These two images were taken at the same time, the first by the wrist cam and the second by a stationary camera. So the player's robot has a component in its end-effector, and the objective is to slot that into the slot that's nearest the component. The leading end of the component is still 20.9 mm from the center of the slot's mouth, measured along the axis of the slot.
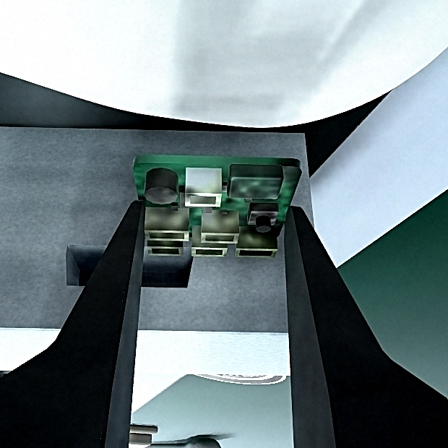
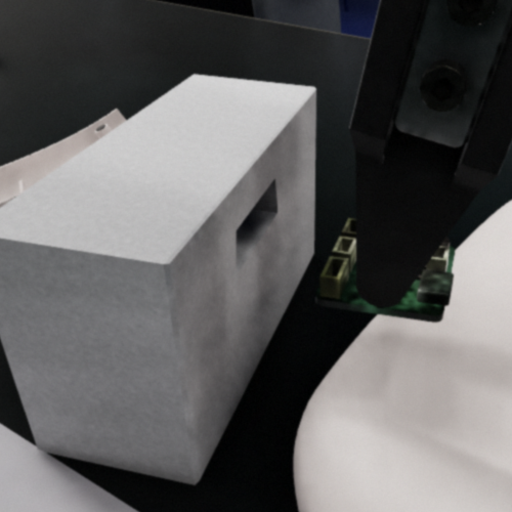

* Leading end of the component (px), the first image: (211, 244)
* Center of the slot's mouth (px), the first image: (128, 265)
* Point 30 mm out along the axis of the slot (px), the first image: (108, 190)
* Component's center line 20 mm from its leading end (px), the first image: (217, 184)
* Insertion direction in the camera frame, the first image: [-0.02, 0.47, 0.88]
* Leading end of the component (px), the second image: (330, 257)
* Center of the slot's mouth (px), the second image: (257, 222)
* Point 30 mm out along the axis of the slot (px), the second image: (389, 241)
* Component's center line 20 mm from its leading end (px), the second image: (434, 270)
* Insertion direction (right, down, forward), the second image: [-0.97, -0.15, 0.17]
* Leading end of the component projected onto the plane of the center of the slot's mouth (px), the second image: (227, 241)
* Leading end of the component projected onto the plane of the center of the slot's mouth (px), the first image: (208, 289)

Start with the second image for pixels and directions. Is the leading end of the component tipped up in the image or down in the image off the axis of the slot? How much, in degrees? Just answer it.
Down, 1.2°

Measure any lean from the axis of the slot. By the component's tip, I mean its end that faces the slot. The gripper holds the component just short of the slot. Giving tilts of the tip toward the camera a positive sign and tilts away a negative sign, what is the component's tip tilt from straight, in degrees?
-1.7°

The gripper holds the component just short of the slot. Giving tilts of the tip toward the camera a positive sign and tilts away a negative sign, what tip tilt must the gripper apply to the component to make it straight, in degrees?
+1.7°

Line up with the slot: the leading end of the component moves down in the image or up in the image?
Up

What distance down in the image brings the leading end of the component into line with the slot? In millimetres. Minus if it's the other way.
-5

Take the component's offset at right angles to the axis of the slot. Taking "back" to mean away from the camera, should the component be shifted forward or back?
back

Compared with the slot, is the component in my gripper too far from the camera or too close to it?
It's too close to the camera.

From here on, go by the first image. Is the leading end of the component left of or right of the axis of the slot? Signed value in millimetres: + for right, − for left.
17

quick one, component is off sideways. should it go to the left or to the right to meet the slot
to the left
